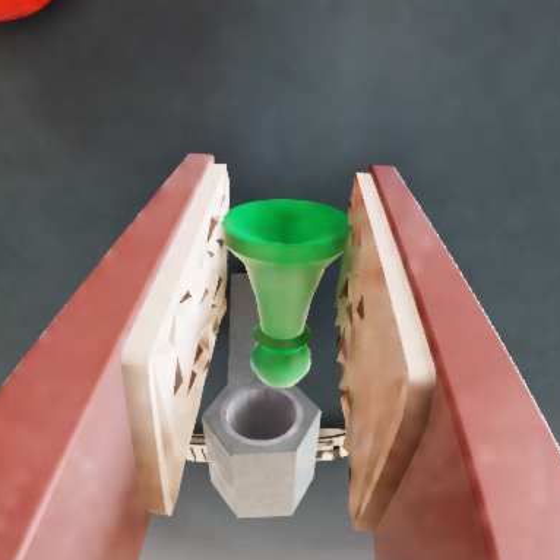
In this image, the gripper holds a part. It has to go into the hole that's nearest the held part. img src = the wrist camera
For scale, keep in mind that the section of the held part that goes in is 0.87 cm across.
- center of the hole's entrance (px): (261, 413)
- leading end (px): (279, 379)
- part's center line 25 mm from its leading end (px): (286, 229)
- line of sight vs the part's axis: 50°
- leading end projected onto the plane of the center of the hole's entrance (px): (278, 427)
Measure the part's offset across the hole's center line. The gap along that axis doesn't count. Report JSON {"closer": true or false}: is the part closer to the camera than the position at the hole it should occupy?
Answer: {"closer": true}
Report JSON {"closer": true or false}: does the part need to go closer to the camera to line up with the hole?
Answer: {"closer": false}
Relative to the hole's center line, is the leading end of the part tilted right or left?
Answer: left
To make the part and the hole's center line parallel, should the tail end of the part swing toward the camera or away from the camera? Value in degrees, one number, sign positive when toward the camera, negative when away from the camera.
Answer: +7
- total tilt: 7°
